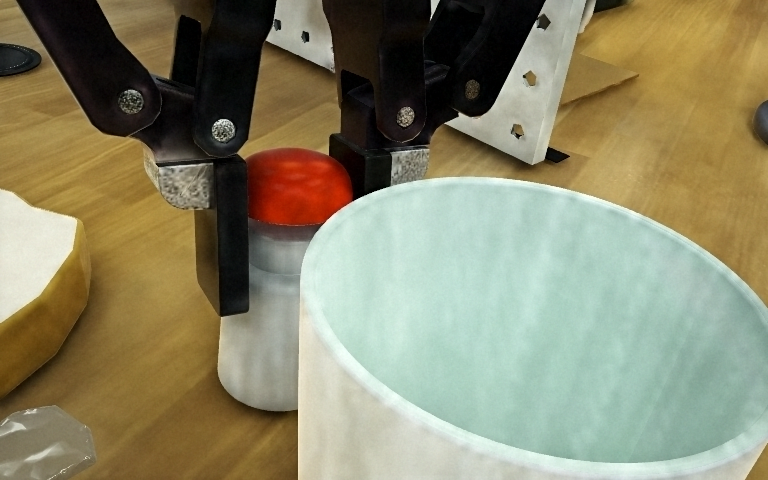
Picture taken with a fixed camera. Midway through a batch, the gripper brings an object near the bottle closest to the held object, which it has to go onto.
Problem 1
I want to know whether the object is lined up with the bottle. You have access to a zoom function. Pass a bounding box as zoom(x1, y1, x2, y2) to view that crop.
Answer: zoom(180, 120, 360, 300)
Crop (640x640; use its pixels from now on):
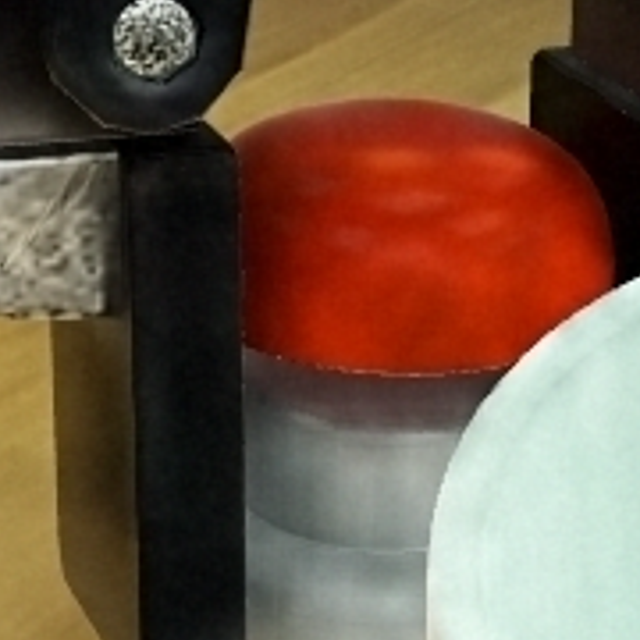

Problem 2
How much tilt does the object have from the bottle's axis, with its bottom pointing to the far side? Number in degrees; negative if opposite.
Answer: -7.6

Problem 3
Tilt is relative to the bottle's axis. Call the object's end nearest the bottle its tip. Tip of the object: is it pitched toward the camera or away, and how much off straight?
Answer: Toward, 7.6°

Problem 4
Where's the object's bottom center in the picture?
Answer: x=396, y=292

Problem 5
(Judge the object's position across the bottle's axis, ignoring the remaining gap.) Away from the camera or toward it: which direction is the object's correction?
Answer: Away from the camera.

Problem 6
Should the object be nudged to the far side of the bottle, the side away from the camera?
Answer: Yes

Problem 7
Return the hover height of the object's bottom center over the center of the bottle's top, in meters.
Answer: 0.0060 m

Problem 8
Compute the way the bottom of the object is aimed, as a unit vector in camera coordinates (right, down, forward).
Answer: [-0.08, 0.91, 0.41]

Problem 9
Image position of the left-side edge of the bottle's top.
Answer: x=224, y=340

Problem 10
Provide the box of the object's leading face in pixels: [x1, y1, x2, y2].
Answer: [176, 218, 611, 379]

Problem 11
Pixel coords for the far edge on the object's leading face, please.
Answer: x=401, y=218

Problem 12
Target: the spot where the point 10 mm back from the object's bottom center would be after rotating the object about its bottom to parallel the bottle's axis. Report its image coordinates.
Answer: x=404, y=162

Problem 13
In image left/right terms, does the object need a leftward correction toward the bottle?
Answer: Yes

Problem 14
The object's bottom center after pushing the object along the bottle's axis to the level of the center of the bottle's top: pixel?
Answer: x=392, y=367

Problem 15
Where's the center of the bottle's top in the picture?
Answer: x=383, y=349
